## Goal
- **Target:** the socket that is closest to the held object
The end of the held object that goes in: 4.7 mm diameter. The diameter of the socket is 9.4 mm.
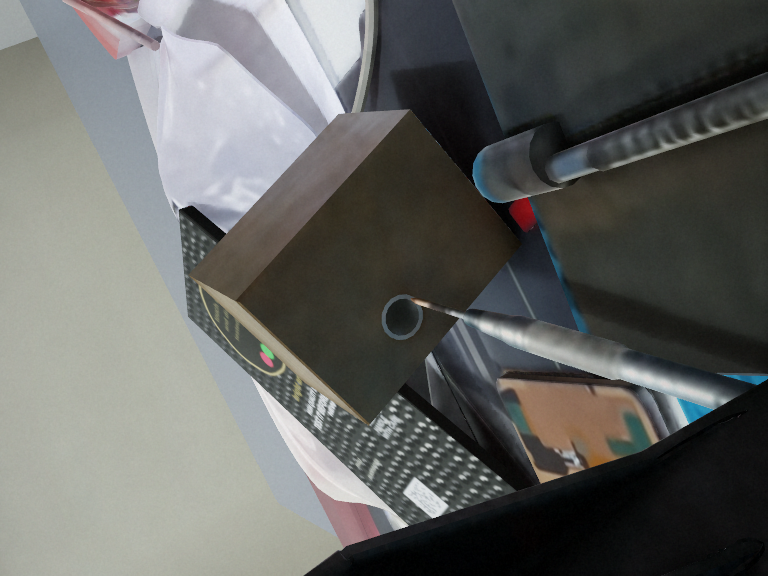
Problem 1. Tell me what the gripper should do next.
Swing the held object's back end 5° toward the viewer, pivoting on its leading end. Move the held object 5.1 mm toward the bottom of the picture. Then push it straight in.

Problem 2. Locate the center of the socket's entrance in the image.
(402, 317)

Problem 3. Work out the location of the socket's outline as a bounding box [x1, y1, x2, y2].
[385, 298, 418, 335]

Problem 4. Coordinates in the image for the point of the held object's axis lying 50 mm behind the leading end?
(543, 339)

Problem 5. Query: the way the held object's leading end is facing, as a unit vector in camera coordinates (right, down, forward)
[-0.52, -0.15, 0.84]

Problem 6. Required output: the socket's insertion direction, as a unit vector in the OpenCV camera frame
[-0.44, -0.15, 0.89]

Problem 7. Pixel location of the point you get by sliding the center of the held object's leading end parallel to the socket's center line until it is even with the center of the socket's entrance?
(407, 297)
